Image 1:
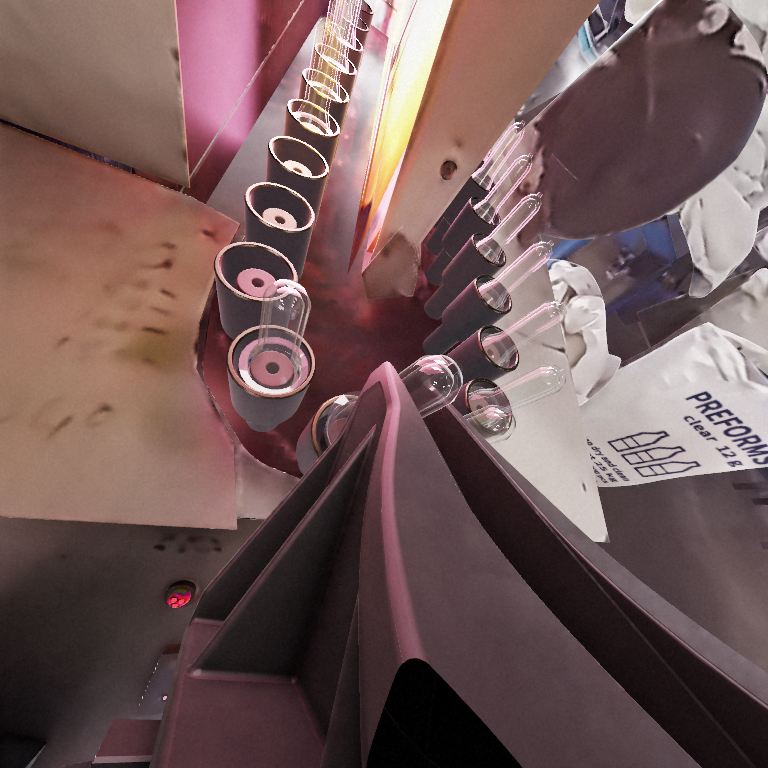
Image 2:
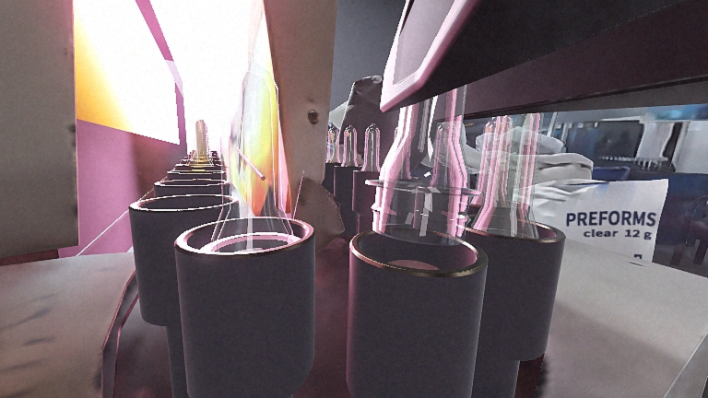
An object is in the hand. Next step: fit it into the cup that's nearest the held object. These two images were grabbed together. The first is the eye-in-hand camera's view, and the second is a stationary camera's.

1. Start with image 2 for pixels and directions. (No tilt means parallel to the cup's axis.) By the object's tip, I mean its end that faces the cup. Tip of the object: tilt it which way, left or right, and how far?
2° to the right
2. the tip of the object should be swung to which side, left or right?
right
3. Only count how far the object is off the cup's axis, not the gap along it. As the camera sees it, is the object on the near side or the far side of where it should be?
the near side
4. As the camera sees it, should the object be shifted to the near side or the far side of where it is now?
the far side
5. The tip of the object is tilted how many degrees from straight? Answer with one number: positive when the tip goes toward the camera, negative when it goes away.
+5°
